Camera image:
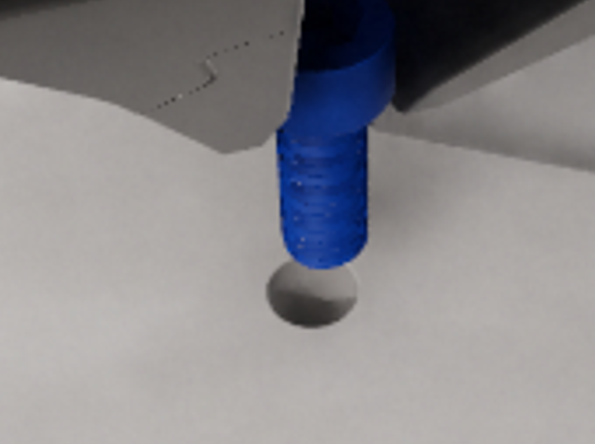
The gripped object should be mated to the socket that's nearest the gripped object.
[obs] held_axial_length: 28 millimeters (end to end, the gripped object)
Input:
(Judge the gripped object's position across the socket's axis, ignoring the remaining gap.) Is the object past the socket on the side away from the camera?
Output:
No
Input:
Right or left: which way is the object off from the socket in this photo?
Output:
It's off to the right.
